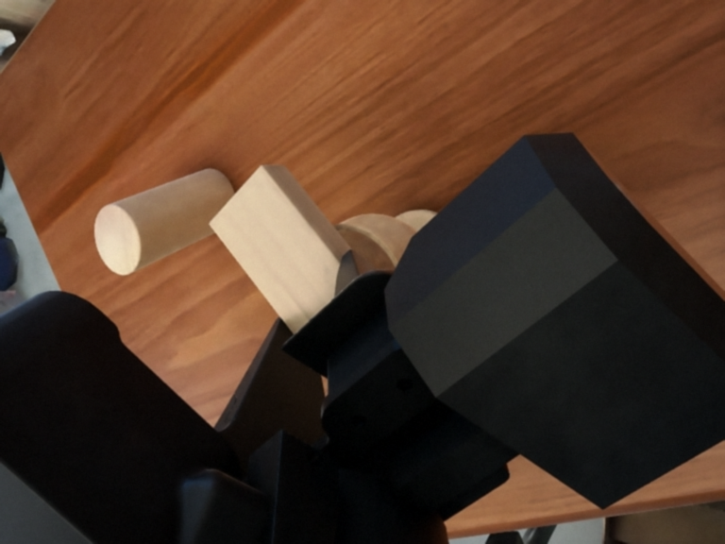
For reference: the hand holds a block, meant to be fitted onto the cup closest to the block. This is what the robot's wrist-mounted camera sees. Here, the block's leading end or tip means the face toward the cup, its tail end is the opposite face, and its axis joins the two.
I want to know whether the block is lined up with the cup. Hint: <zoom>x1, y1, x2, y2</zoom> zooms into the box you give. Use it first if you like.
<zoom>60, 40, 500, 480</zoom>
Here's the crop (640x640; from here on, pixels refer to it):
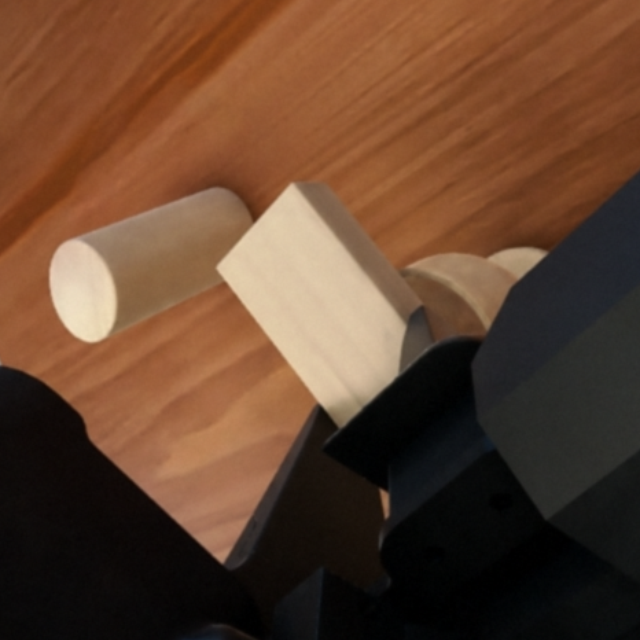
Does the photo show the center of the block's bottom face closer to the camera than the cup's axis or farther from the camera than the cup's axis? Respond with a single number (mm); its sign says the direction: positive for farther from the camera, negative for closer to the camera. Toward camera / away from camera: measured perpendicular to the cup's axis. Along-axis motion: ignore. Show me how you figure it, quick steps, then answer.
Leading end at (402, 368), cup at (418, 365)
Gap along the axis ≈ 6.3 mm
Pushed straight on, it lands at (418, 362)
Its miss has a component of 1.0 px closer to the camera
Scale that way ≈ 3.37 px/mm
Offset = 1.0 / 3.37 = 0.3 mm
Final answer: -0.3
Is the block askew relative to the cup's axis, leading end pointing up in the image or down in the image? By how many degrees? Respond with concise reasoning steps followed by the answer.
Leading end at (402, 368)
10 mm back along its center line: (383, 377)
If it were straight, that would be at (377, 379)
The difference has a component of 0.1 px up in the image
At about 4.52 px/mm, that's 0.1 / 4.52 = 0.0 mm
Its tail end leans asin(0.0 / 10) = 0° that way
Final answer: 0°
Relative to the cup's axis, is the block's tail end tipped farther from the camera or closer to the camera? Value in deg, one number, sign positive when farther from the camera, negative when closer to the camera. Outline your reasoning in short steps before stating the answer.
If it were straight, the block would be seen about 38° from end-on
It's seen about 28° from end-on
Its tail end leans 38 - 28 = 10° closer to the camera, so its leading end points farther from the camera
Final answer: -10
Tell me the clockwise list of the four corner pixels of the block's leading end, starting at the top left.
(325, 180), (573, 488), (480, 558), (250, 262)
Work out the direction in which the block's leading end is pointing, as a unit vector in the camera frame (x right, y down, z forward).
[0.40, -0.15, 0.90]
